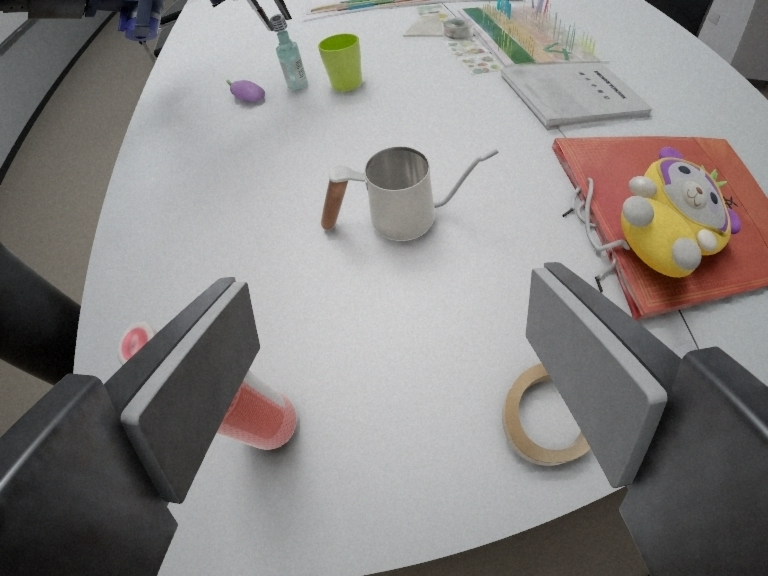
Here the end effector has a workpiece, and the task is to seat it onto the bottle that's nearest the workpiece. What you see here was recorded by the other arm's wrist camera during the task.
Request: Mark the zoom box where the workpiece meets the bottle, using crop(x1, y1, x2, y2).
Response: crop(230, 0, 330, 100)
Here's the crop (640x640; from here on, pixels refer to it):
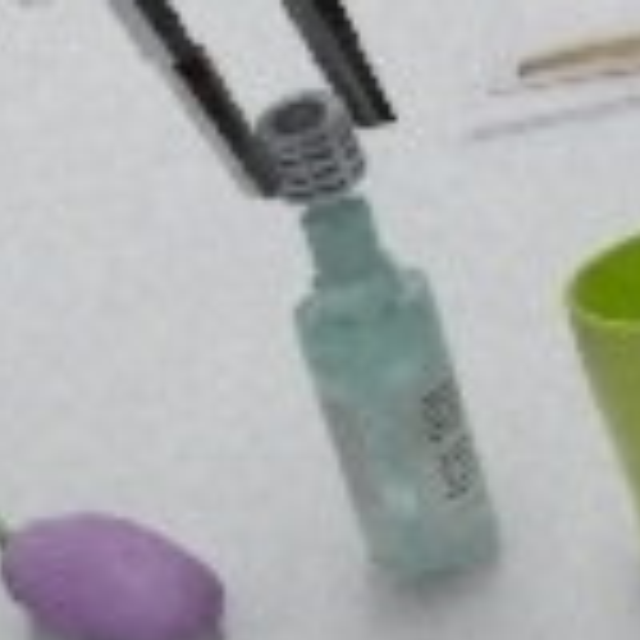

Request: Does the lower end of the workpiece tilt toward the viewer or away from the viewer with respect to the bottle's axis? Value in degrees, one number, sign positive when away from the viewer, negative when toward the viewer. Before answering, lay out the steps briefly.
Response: If it were straight, the workpiece would be seen about 70° from end-on
It's seen about 51° from end-on
Its tail end leans 70 - 51 = 19° toward the viewer, so its lower end points away from the viewer
Final answer: 19

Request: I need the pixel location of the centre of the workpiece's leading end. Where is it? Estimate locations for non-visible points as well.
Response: (320, 174)

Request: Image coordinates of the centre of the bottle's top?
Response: (333, 209)

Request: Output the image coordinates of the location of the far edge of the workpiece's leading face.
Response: (311, 147)

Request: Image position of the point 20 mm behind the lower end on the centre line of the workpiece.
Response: (301, 124)

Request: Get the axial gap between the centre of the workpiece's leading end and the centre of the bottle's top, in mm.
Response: 12.0 mm

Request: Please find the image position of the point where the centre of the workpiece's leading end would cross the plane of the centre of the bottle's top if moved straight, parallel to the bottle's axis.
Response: (331, 210)
